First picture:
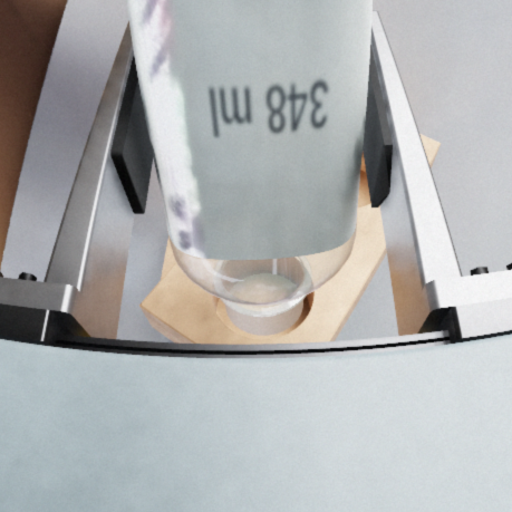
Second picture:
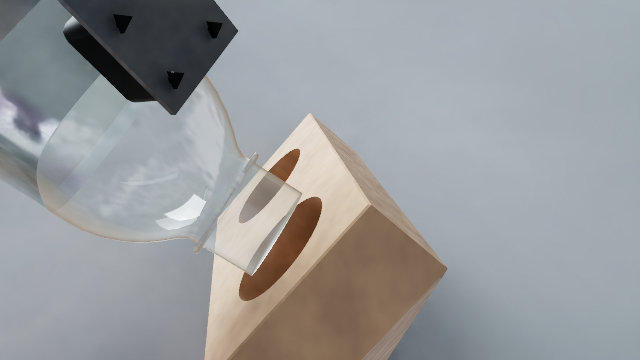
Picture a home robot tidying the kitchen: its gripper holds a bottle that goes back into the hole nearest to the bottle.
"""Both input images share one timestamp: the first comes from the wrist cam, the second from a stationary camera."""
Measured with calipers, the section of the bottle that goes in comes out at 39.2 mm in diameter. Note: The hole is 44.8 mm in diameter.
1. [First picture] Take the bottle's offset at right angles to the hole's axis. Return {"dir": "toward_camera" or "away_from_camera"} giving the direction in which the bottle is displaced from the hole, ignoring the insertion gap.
{"dir": "toward_camera"}
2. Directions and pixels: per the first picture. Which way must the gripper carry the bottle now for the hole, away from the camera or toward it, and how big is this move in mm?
Away from the camera, 8 mm.
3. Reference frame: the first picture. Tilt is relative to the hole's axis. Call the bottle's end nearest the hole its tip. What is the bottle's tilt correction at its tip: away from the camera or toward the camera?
The tip needs 14° away from the camera.
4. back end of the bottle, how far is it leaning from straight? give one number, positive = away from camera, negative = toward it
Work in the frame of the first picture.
+14°
